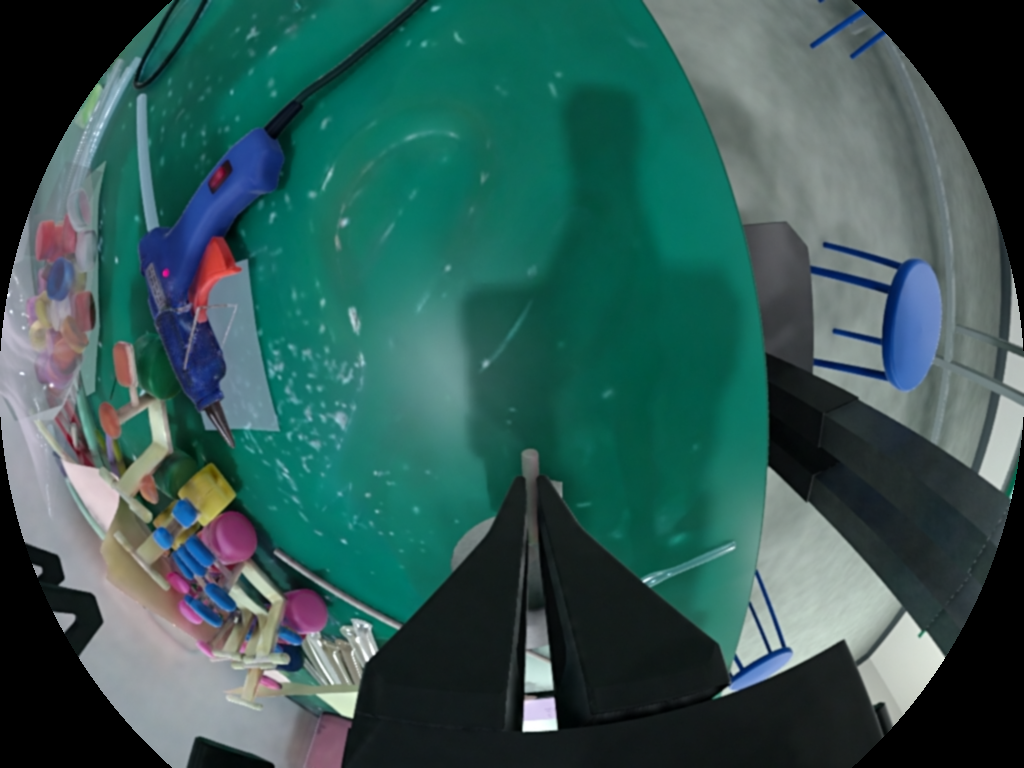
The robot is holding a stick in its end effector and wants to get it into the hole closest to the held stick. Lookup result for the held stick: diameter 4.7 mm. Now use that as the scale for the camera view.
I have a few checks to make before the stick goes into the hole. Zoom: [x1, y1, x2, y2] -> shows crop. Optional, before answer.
[460, 460, 600, 600]
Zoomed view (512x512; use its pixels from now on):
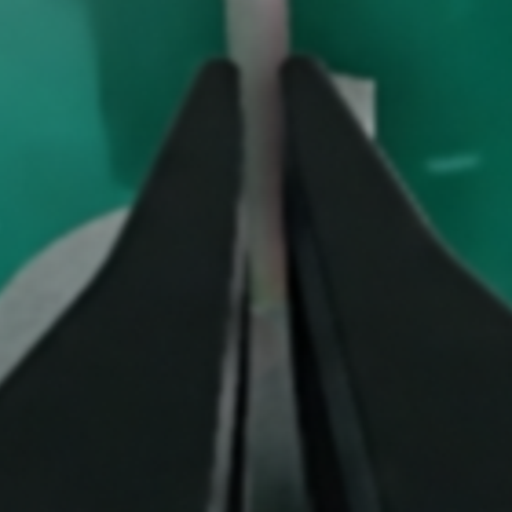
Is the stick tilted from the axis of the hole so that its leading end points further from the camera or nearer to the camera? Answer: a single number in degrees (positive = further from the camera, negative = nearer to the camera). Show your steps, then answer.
Leading end at (266, 292)
30 mm back along its center line: (258, 50)
If it were straight, that would be at (248, 31)
The difference has a component of 18.1 px nearer to the camera
At about 6.56 px/mm, that's 18.1 / 6.56 = 2.8 mm
Its tail end leans asin(2.8 / 30) = 5° that way, so its leading end points further from the camera
Answer: 5
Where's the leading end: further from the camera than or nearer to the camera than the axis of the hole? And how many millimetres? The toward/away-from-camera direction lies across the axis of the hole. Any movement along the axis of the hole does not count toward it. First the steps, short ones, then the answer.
Leading end at (266, 292), hole at (225, 346)
Gap along the axis ≈ 4.9 mm
Pushed straight in, it lands at (268, 327)
Its miss has a component of 15.6 px further from the camera
Scale that way ≈ 7.18 px/mm
Offset = 15.6 / 7.18 = 2.2 mm
Answer: further, 2.2 mm
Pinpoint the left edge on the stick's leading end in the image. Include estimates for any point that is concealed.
(241, 293)
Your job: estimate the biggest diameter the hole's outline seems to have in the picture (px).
112 px
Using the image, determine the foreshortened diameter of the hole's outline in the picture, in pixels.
78 px
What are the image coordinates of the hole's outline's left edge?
(169, 350)
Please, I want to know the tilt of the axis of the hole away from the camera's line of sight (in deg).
44°
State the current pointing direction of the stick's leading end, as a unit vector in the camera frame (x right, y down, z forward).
[0.06, 0.91, 0.40]
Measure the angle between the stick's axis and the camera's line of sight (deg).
41°
